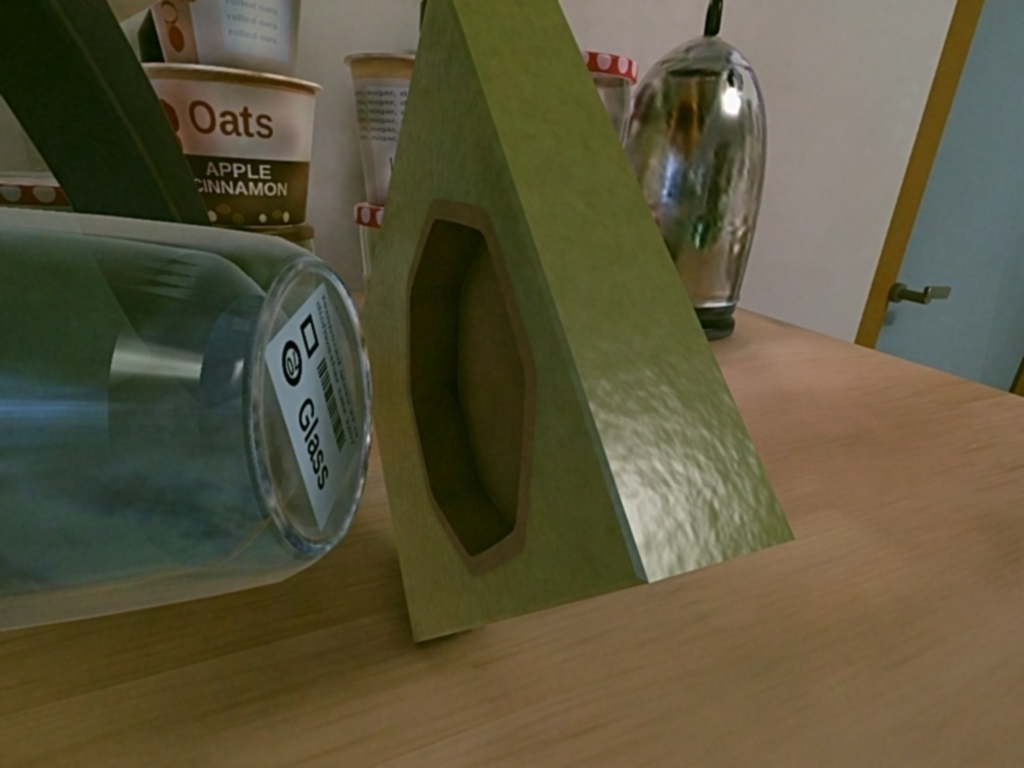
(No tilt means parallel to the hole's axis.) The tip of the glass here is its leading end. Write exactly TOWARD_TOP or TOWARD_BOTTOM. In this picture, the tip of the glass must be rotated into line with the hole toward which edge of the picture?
TOWARD_TOP
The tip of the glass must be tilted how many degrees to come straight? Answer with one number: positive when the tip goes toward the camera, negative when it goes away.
-27.0°
